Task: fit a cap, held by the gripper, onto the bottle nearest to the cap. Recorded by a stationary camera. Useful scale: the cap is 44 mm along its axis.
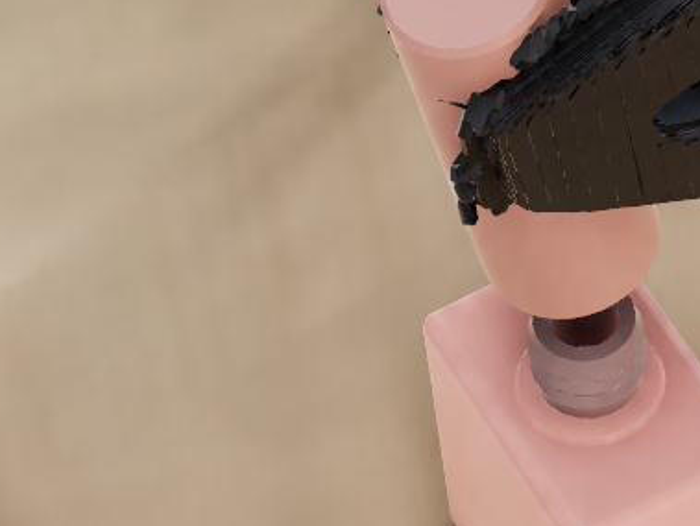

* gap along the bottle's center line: 1.04 cm
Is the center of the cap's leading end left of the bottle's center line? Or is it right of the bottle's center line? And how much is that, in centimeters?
0.06 cm left
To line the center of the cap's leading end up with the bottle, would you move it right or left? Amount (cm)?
0.06 cm right
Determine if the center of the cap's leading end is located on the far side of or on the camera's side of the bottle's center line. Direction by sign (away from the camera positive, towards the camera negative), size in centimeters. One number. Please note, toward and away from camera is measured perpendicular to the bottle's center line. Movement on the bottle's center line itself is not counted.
0.19
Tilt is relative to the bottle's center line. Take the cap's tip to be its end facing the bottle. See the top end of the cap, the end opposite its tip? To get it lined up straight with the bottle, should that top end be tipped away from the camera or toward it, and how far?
Away from the camera, 4 degrees.
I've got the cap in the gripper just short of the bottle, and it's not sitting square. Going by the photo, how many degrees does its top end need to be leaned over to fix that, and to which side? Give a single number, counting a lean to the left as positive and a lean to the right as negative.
-9°
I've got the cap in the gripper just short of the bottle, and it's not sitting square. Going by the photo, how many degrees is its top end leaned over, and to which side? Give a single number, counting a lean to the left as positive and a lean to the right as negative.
9°
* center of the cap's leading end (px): (570, 239)
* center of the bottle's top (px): (584, 318)
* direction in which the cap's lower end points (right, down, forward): [0.23, 0.55, 0.80]
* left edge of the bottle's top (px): (530, 323)
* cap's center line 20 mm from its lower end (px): (524, 127)
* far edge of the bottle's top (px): (579, 274)
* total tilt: 10 degrees
